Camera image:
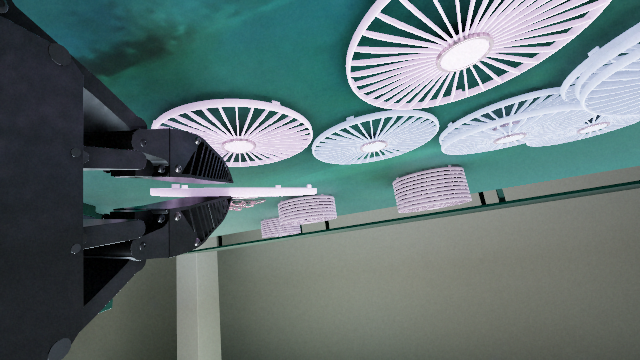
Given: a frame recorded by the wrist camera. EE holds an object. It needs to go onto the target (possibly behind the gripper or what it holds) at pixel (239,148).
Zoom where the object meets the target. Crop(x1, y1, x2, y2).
crop(130, 50, 350, 270)
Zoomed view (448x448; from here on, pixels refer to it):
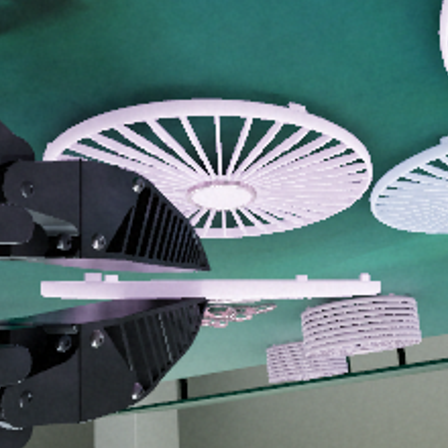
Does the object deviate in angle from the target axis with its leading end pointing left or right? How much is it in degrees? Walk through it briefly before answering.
Leading end at (225, 274)
10 mm back along its center line: (225, 296)
If it were straight, that would be at (226, 295)
The difference has a component of 1.6 px left
At about 2.31 px/mm, that's 1.6 / 2.31 = 0.7 mm
Its back end leans asin(0.7 / 10) = 4° that way, so its leading end points right
So: 4° right
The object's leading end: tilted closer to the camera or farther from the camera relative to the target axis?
Closer
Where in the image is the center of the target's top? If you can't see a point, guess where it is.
(221, 199)
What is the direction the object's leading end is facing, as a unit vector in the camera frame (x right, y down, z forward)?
[0.00, -1.00, 0.03]
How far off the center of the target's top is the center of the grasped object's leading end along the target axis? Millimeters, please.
34.8 mm
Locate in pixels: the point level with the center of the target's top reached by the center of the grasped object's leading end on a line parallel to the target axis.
(220, 202)
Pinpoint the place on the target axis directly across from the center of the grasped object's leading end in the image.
(226, 272)
